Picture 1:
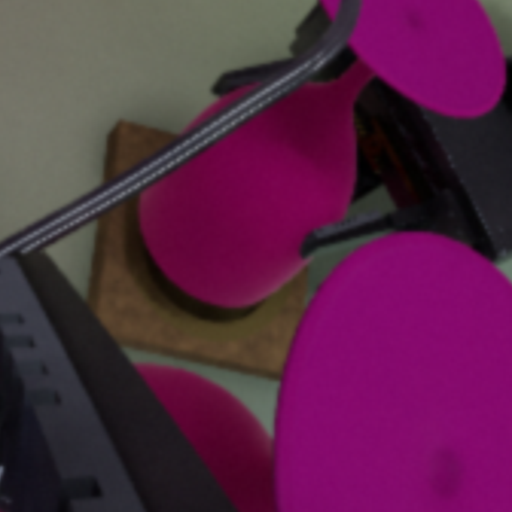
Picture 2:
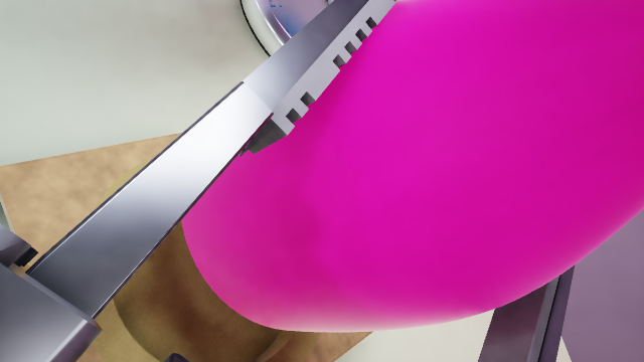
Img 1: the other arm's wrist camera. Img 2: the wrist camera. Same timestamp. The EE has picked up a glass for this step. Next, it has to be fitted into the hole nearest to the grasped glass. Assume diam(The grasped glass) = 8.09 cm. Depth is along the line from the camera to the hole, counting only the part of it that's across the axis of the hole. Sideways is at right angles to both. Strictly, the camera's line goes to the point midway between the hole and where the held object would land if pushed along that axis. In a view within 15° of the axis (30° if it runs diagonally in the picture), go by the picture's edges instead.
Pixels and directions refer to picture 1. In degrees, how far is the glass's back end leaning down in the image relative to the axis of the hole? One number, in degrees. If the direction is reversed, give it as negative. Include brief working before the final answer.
Leading end at (217, 225)
50 mm back along its center line: (263, 177)
If it were straight, that would be at (264, 194)
The difference has a component of 14.5 px up in the image
At about 2.41 px/mm, that's 14.5 / 2.41 = 6.0 mm
Its back end leans asin(6.0 / 50) = 7° that way, so its leading end points down in the image
=> -7

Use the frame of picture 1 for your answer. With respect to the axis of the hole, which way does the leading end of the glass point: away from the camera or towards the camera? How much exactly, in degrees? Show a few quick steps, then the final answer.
Leading end at (217, 225)
50 mm back along its center line: (263, 177)
If it were straight, that would be at (264, 194)
The difference has a component of 9.3 px away from the camera
At about 1.91 px/mm, that's 9.3 / 1.91 = 4.9 mm
Its back end leans asin(4.9 / 50) = 6° that way, so its leading end points towards the camera
=> Towards, 6°

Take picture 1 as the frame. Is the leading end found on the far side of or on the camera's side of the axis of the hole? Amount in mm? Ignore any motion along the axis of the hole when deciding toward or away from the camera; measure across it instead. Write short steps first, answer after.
Picture 1: leading end at (217, 225), hole at (213, 244)
Picture 2: leading end at (296, 206), hole at (224, 262)
Let g be the gap along the axis, d the offset away from picture 1's camera, and s the offset downward in picture 1
s ≈ -6.7 mm
In picture 1 it looks 6.4 mm out along the axis: 0.48 g + 0.88 d + 0.01 s = 6.4
In picture 2 it looks 30.2 mm out along the axis: 0.4 g - 0.78 d - 0.48 s = 30.2
Solving: g = 39.6 mm, d = -14.3 mm
=> Camera's side, 14.3 mm
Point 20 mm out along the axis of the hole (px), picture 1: (229, 234)
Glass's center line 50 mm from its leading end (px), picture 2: (404, 166)
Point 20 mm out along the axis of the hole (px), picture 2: (243, 249)
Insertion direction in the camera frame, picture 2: [-0.53, 0.39, 0.76]
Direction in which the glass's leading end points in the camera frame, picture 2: [-0.59, 0.25, 0.76]
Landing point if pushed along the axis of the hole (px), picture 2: (251, 238)
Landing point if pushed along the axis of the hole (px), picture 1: (186, 246)

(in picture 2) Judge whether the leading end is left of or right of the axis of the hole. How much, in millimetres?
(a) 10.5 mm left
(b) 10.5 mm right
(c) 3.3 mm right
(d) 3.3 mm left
b
